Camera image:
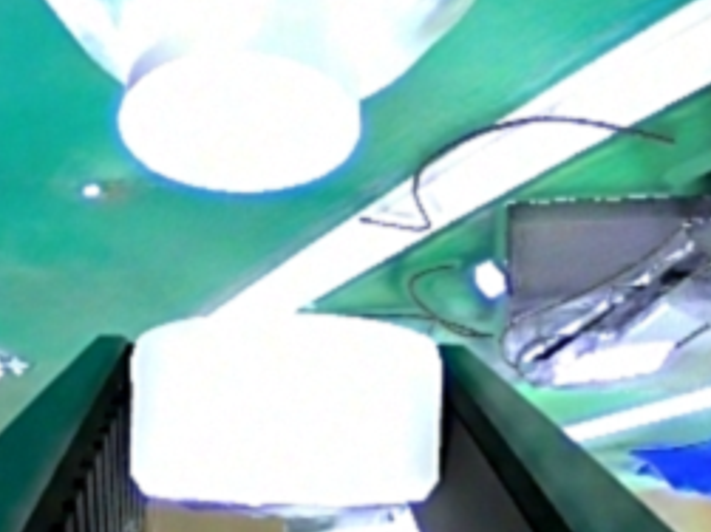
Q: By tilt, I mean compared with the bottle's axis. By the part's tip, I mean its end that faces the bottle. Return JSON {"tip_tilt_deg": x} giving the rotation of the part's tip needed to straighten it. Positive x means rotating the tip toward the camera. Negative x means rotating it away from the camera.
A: {"tip_tilt_deg": -8}
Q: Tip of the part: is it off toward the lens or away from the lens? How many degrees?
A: Toward the lens, 8°
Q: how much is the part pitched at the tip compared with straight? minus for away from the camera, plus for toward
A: +8°
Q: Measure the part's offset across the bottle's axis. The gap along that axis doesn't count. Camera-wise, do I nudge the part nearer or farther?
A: nearer
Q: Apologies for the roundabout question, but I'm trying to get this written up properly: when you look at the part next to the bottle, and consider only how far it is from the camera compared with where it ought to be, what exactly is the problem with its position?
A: It's too far from the camera
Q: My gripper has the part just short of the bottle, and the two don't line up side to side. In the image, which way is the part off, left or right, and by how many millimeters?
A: Right, 6.5 mm
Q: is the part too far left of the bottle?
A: no
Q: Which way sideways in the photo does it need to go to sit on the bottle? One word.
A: left
